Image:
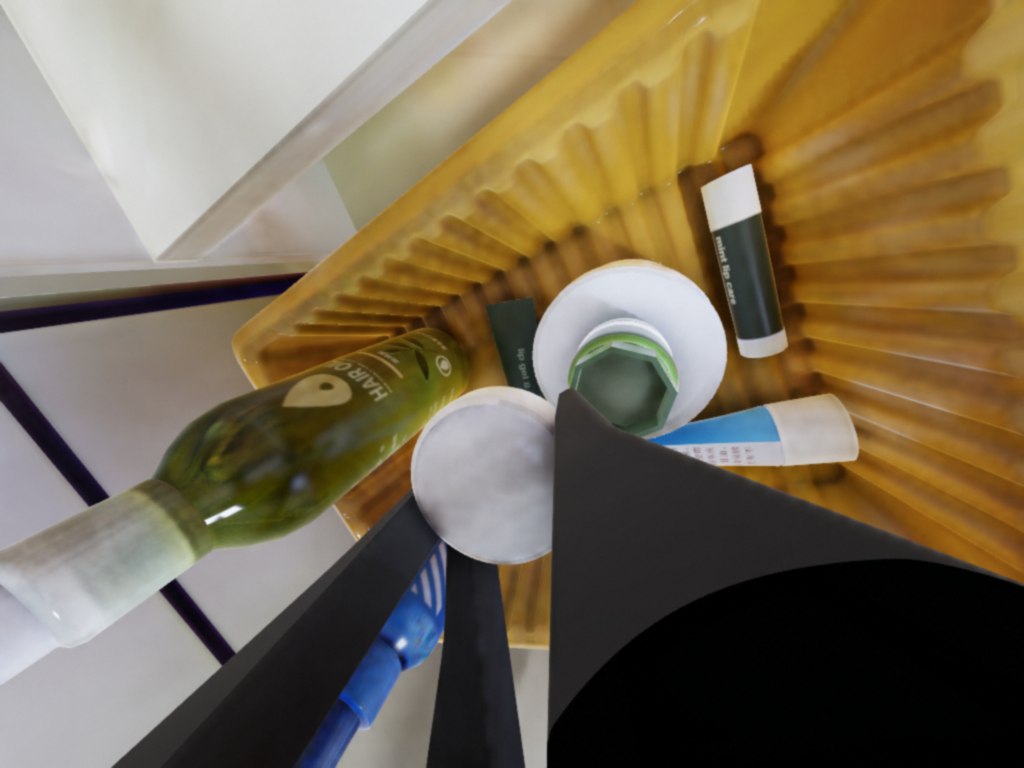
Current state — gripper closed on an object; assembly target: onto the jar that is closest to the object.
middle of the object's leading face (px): (503, 463)
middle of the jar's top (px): (619, 397)
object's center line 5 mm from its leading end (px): (497, 473)
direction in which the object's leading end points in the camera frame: [0.22, -0.15, 0.97]
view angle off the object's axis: 26.2 deg
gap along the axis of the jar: 28.6 mm
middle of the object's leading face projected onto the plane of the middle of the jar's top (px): (541, 404)
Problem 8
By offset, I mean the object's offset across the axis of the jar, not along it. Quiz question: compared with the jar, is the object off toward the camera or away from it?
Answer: Away from it
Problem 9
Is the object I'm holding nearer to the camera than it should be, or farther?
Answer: It's farther than it should be.
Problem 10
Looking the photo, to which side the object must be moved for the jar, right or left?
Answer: Right
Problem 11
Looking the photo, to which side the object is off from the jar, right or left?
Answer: Left
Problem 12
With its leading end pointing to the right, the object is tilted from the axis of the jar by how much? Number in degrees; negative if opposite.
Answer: -3.1
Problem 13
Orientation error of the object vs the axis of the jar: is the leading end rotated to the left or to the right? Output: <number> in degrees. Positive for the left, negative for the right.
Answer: 3.1
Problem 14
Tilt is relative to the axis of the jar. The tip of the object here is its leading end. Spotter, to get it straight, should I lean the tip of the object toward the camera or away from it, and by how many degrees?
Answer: Toward the camera, 15.0°
